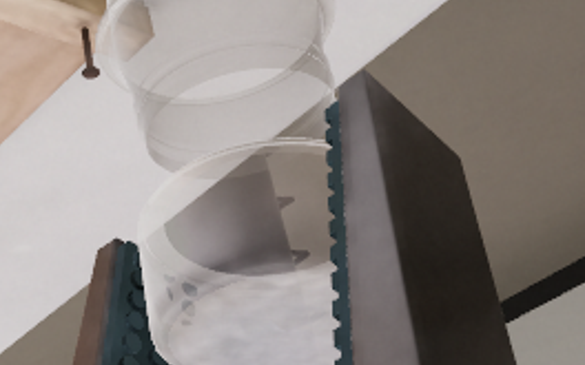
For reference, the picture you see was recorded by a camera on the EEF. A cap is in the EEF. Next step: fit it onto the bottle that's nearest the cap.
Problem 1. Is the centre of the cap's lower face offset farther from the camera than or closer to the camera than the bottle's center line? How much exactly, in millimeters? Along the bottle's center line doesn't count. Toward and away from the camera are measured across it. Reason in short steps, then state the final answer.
Leading end at [273, 219], bottle at [238, 112]
Gap along the axis ≈ 20.8 mm
Pushed straight on, it lands at [244, 110]
Its miss has a component of 1.1 px closer to the camera
Scale that way ≈ 3.25 px/mm
Offset = 1.1 / 3.25 = 0.3 mm
So: Closer, 0.3 mm
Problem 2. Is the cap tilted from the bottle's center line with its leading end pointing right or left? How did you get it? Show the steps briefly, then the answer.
Leading end at [273, 219]
20 mm back along its center line: [288, 331]
If it were straight, that would be at [304, 336]
The difference has a component of 14.4 px left
At about 6.79 px/mm, that's 14.4 / 6.79 = 2.1 mm
Its tail end leans asin(2.1 / 20) = 6° that way, so its leading end points right
So: Right
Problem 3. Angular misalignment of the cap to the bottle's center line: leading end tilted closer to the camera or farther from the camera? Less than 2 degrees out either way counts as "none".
Farther
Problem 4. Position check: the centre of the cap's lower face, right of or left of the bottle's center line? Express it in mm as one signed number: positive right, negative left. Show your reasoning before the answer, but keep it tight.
Leading end at [273, 219], bottle at [238, 112]
Gap along the axis ≈ 20.8 mm
Pushed straight on, it lands at [244, 110]
Its miss has a component of 6.0 px right
Scale that way ≈ 6.04 px/mm
Offset = 6.0 / 6.04 = 1.0 mm
So: 1.0
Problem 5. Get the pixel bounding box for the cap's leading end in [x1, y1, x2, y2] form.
[137, 133, 406, 288]
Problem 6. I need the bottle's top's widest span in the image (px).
202 px
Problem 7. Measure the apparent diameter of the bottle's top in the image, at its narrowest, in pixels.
108 px
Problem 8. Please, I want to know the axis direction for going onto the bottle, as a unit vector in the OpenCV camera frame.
[-0.24, -0.88, 0.42]
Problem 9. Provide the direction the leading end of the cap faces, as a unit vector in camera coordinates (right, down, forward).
[-0.12, -0.83, 0.54]
